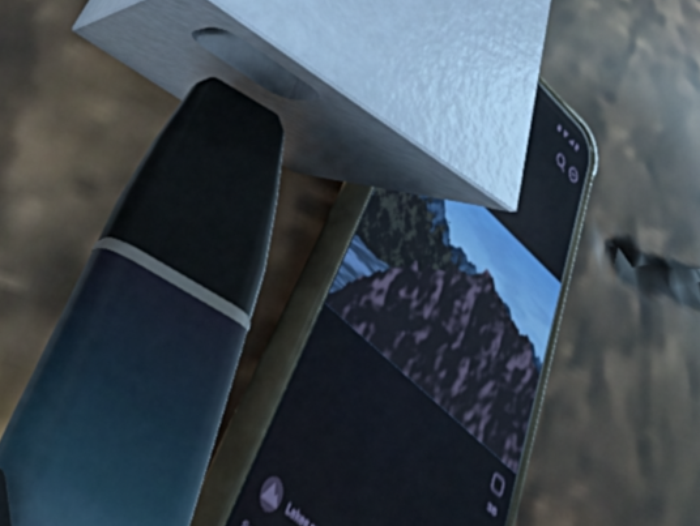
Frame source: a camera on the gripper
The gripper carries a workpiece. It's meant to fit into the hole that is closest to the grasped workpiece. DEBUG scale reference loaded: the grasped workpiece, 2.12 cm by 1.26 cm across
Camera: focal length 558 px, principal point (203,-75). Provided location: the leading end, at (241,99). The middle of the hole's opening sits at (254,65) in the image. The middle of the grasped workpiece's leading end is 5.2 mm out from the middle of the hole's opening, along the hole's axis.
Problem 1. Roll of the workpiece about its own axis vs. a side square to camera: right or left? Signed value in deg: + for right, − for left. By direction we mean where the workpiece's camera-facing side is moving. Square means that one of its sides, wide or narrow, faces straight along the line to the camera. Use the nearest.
16
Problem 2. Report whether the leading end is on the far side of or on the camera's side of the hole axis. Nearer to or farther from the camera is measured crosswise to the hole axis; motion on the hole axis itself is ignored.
far side
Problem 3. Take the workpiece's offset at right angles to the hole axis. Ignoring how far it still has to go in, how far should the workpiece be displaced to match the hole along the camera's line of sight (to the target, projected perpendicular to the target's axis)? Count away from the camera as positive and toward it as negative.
-2 mm
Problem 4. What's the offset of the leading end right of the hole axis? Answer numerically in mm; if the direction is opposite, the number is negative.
0
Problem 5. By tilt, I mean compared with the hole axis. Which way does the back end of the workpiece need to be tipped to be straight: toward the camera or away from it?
The back end needs to be tipped away from the camera.
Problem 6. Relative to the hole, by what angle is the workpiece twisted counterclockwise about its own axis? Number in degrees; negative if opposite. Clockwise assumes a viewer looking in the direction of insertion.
12
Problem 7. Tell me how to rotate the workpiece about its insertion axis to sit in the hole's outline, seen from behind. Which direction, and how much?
Clockwise, 12 degrees
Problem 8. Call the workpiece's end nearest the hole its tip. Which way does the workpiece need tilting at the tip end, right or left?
Right
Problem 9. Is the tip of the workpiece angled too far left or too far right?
Too far left
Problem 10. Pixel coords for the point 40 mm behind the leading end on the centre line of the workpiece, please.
(122,404)
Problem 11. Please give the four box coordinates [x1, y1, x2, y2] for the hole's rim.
[191, 27, 318, 99]
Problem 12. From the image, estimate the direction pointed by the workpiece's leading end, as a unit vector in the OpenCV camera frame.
[0.38, -0.67, 0.63]
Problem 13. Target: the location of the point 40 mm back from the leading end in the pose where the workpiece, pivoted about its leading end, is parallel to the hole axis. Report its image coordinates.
(115,391)
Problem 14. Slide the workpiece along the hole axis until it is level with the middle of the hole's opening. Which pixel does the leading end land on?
(254,70)
